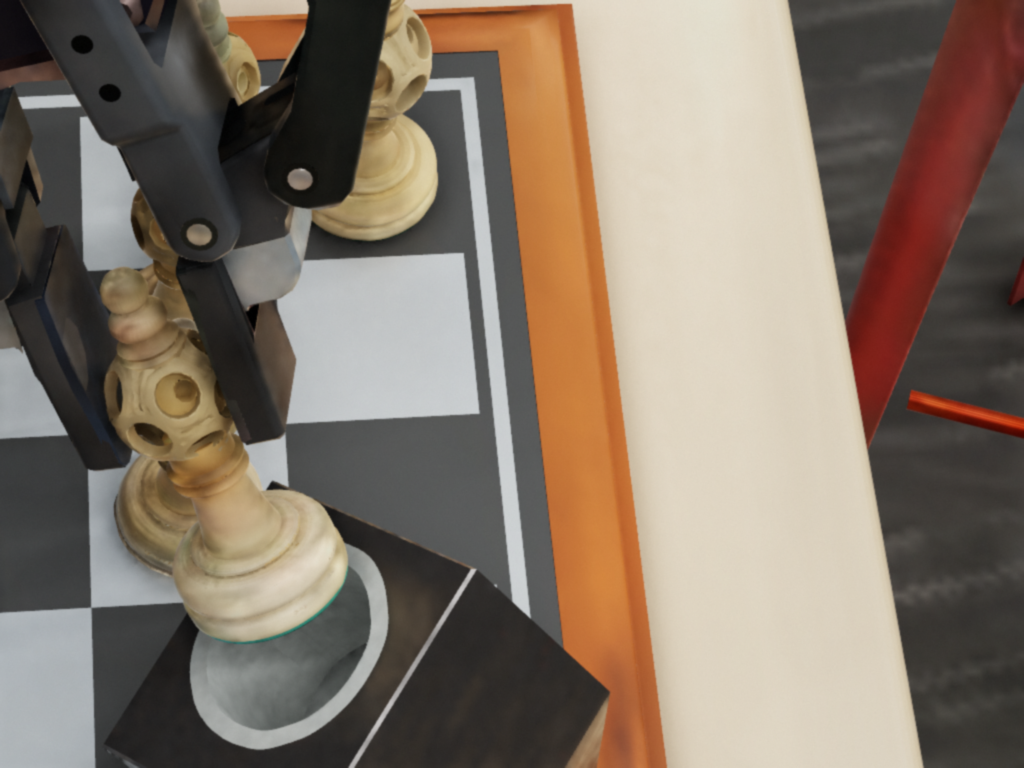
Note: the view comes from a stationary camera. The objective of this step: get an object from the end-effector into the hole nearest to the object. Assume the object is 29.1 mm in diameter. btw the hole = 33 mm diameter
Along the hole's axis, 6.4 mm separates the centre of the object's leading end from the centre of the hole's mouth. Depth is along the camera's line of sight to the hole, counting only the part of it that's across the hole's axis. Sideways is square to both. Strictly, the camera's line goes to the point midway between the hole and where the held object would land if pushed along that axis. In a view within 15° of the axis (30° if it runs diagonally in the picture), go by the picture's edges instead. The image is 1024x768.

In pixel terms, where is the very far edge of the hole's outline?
[235, 596]
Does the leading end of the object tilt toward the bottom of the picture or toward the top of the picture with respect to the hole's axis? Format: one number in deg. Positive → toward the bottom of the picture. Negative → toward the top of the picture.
20
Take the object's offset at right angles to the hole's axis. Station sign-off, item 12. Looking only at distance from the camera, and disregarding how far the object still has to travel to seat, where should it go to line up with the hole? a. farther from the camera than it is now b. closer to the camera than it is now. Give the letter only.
b
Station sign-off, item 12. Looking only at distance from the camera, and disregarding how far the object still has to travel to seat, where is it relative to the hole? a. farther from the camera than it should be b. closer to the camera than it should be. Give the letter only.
a
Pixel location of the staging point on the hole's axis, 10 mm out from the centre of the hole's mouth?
[256, 615]
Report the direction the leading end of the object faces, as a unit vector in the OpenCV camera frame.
[0.30, 0.76, 0.57]
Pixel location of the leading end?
[270, 587]
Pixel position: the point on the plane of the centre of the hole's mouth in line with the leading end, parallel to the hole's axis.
[291, 604]
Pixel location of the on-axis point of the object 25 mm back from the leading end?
[219, 478]
